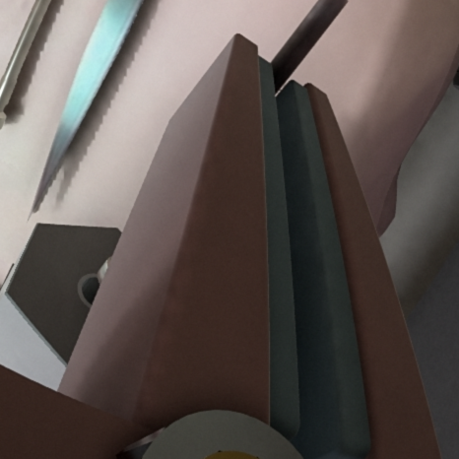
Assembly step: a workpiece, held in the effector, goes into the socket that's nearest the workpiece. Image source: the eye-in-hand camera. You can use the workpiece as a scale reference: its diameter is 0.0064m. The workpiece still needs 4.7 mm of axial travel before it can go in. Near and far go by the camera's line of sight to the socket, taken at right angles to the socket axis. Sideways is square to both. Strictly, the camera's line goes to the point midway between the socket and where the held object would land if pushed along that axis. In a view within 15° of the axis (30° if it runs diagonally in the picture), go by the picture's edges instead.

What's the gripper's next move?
Swing the workpiece's rear end 10° toward the viewer, pivoting on its leading end. Then push it straight in.
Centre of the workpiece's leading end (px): (108, 282)
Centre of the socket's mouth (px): (98, 292)
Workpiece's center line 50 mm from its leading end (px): (259, 96)
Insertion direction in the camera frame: [-0.52, 0.71, 0.48]
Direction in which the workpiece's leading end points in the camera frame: [-0.57, 0.76, 0.32]
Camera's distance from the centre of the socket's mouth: 10.9 cm
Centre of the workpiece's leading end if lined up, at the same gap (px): (107, 281)
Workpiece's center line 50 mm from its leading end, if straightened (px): (249, 109)
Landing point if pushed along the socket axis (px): (100, 293)
